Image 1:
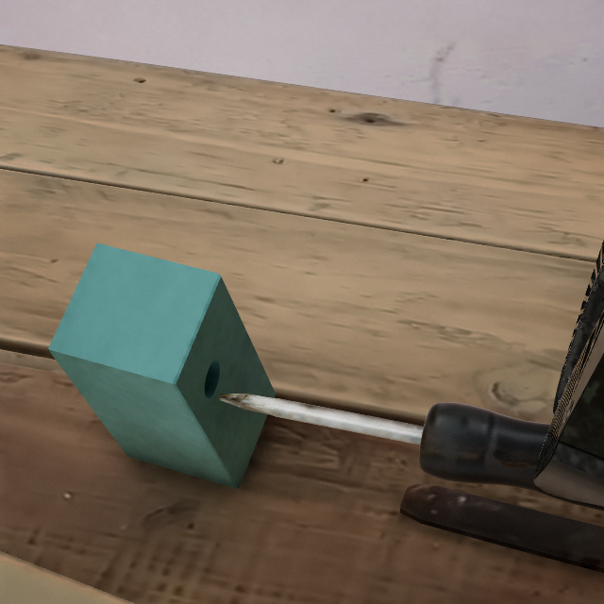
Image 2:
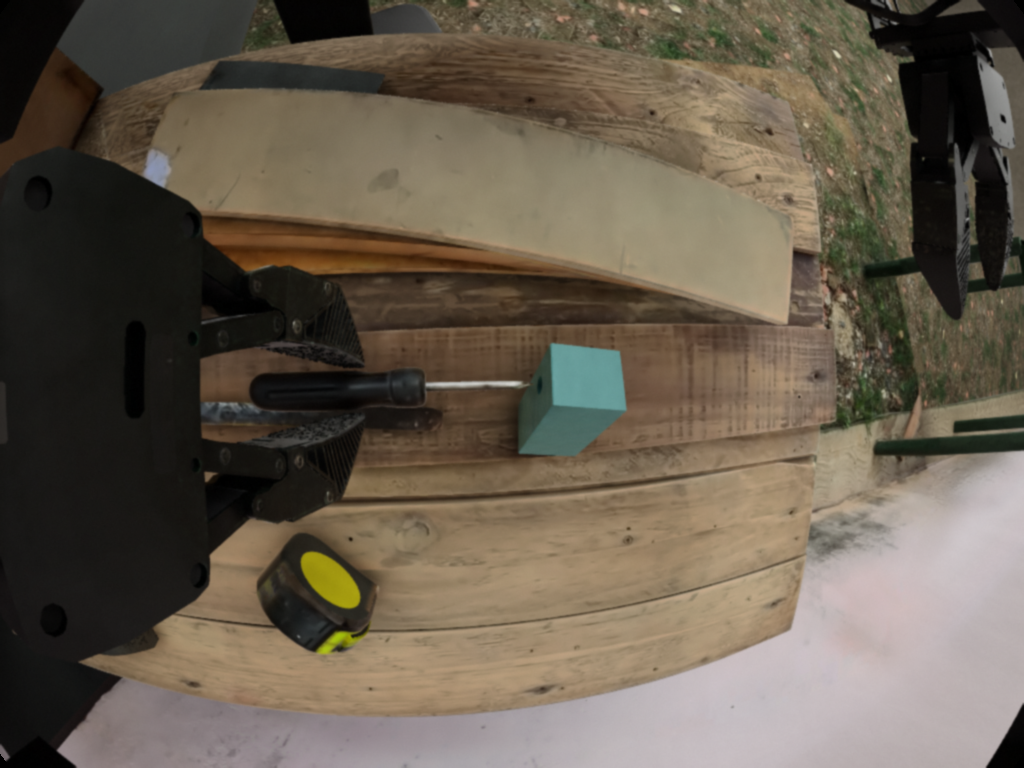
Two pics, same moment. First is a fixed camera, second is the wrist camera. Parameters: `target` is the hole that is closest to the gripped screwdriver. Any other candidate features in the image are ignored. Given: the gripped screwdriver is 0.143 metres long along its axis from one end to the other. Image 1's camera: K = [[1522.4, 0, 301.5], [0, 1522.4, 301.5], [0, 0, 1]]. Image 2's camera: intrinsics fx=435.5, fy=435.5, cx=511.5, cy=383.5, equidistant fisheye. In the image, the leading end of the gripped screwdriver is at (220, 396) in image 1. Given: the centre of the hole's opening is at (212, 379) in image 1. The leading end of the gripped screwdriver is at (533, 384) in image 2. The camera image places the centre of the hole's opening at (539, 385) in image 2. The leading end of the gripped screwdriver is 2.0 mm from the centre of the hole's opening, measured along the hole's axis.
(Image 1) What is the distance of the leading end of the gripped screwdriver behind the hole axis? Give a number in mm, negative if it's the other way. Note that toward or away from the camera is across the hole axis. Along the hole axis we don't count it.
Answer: 3.4
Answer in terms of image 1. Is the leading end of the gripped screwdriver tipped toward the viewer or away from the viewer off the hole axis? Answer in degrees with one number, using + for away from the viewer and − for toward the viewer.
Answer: -4
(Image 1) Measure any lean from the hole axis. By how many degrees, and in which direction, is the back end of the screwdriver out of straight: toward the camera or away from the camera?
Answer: 4°, away from the camera
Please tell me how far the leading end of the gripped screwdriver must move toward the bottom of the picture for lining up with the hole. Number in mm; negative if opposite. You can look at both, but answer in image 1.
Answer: -3.7
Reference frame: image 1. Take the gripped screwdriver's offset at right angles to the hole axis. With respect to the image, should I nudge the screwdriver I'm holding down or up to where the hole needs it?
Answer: up
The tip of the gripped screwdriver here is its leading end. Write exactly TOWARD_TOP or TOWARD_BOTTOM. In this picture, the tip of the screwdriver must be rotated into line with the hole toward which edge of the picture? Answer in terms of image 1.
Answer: TOWARD_TOP
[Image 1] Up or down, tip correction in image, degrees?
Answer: Up 4°
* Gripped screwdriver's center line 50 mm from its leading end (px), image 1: (415, 435)
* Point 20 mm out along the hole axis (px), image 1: (286, 399)
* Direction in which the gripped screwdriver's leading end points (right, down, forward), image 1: [-0.96, -0.17, 0.22]
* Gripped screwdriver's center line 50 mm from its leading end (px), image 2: (430, 386)
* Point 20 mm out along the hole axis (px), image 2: (498, 381)
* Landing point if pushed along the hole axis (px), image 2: (537, 384)
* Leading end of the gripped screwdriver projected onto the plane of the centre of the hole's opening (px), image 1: (212, 394)
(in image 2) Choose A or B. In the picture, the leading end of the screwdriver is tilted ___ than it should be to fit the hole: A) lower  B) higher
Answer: B
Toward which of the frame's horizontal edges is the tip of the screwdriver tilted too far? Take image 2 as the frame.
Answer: Toward the top edge
